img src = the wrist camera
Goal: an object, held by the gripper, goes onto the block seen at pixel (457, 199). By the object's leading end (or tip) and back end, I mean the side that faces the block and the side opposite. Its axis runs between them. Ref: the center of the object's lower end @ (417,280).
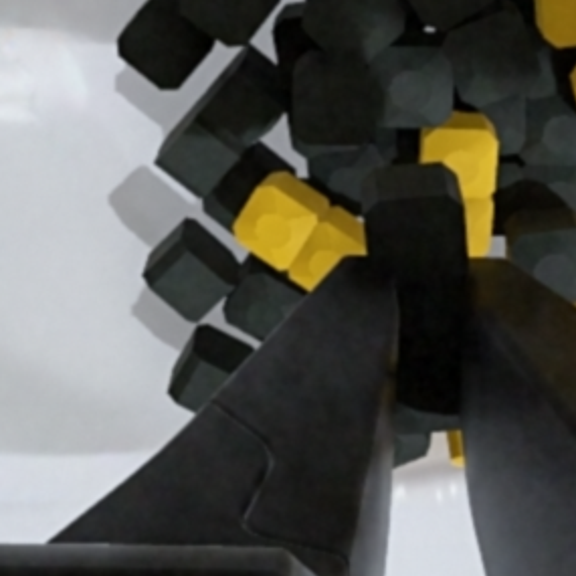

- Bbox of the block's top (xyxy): [419, 131, 498, 264]
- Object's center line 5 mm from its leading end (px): (421,310)
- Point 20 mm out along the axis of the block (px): (475,289)
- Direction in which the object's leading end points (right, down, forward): [0.02, -0.35, 0.94]
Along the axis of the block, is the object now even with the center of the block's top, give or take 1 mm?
No
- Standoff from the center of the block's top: 16.9 mm
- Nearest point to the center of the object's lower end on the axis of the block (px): (472,273)
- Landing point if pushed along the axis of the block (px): (409,205)
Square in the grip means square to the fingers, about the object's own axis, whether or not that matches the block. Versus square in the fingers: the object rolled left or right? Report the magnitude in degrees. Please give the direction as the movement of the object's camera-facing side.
Left, 7°
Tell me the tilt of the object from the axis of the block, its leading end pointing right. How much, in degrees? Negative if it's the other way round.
-1
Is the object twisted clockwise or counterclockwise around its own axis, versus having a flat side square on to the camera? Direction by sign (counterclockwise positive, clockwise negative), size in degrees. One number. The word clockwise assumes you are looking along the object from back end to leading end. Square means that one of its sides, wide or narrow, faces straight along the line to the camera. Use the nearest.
-3
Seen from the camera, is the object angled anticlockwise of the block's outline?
Yes
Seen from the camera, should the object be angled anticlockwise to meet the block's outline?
No
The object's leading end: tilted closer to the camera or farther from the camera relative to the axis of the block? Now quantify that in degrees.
Closer, 4°
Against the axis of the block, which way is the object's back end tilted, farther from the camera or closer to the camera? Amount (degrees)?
Farther, 4°
